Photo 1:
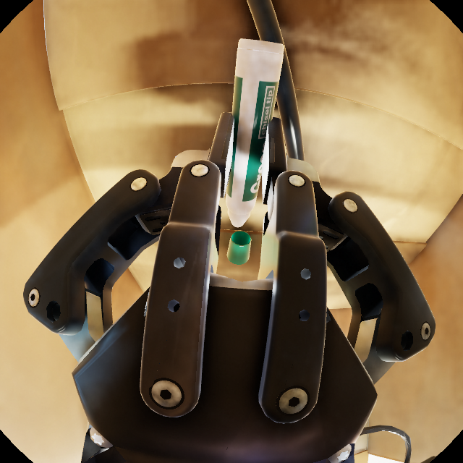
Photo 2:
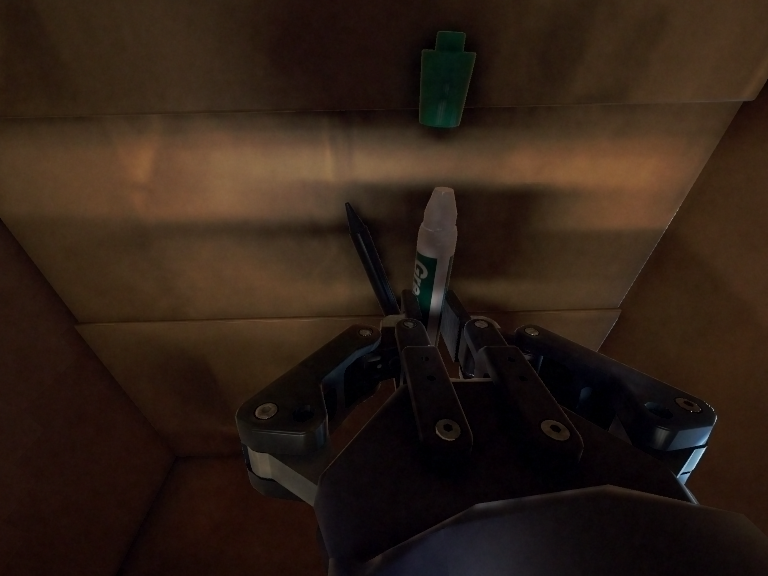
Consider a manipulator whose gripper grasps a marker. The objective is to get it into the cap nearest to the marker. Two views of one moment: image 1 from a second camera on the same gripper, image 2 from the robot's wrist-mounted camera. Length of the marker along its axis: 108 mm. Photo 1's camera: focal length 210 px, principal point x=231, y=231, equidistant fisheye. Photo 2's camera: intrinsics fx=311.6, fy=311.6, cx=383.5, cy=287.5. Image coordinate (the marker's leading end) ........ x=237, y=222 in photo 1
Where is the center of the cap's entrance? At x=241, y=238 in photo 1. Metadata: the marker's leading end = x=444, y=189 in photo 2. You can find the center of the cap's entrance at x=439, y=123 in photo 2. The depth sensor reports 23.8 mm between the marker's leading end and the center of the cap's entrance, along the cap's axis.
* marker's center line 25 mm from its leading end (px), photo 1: x=241, y=195
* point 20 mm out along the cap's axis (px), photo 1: x=244, y=219
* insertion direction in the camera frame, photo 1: [-0.08, 0.69, 0.72]
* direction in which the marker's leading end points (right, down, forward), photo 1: [-0.07, 0.61, 0.79]
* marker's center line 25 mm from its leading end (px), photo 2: x=436, y=243
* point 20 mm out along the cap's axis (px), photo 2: x=432, y=173
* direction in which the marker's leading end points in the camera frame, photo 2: [0.04, -0.84, -0.53]
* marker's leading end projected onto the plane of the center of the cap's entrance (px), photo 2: x=454, y=127
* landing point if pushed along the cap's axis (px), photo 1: x=234, y=245

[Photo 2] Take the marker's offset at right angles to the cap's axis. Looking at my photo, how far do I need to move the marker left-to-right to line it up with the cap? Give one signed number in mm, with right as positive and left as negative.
-6 mm

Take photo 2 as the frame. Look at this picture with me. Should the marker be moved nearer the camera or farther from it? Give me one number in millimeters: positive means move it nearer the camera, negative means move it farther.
-7 mm

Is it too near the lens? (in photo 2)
Yes

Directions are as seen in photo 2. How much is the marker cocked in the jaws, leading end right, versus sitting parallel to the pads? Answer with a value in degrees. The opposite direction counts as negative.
0

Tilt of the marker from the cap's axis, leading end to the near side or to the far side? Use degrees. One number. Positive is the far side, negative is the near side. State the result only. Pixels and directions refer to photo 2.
6

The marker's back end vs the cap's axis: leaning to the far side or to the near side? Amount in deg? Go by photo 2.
6 degrees to the near side

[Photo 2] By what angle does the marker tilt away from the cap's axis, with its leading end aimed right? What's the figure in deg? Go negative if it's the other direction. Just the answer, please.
-1
